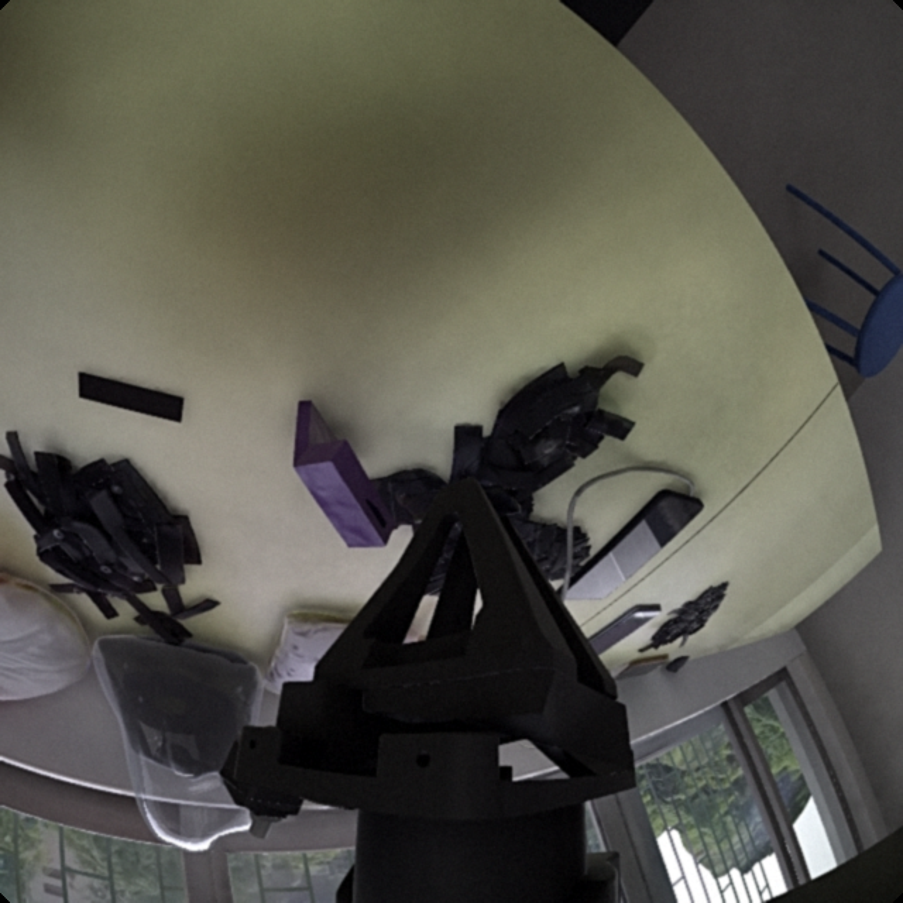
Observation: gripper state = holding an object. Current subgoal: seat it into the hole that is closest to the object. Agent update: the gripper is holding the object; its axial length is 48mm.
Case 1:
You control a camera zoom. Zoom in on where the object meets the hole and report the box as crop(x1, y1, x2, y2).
crop(320, 400, 560, 640)
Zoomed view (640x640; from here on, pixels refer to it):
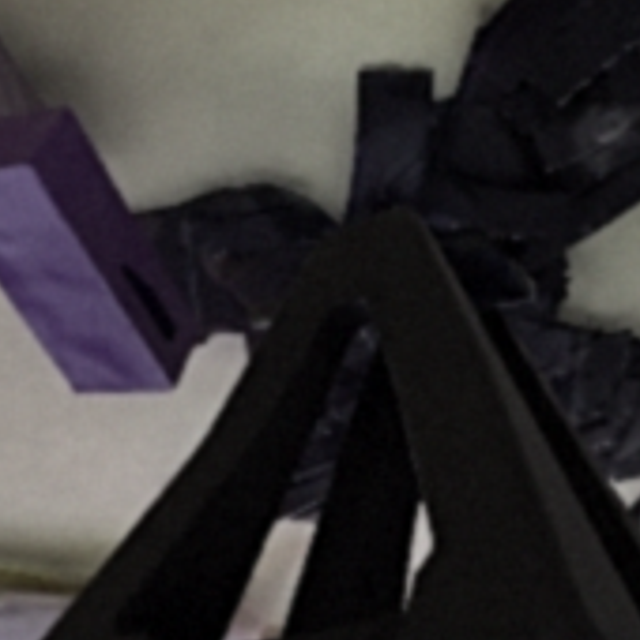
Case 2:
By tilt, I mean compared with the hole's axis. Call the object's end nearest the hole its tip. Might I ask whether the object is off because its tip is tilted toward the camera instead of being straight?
No
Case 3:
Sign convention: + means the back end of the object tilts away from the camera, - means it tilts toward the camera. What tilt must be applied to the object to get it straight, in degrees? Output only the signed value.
+10
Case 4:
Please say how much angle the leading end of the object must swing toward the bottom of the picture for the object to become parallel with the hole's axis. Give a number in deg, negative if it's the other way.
0
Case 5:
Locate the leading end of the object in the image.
(225, 292)
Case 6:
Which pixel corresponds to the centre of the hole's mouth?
(149, 298)
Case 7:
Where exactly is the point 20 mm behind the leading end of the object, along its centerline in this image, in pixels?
(335, 283)
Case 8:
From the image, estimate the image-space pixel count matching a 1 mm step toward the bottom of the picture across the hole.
6.4
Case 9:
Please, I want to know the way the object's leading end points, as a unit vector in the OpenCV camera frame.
[-0.83, 0.14, 0.55]
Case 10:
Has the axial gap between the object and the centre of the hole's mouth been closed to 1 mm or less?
no
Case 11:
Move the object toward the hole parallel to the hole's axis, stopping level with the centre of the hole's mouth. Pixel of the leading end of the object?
(151, 298)
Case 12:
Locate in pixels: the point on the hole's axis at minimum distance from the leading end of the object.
(224, 292)
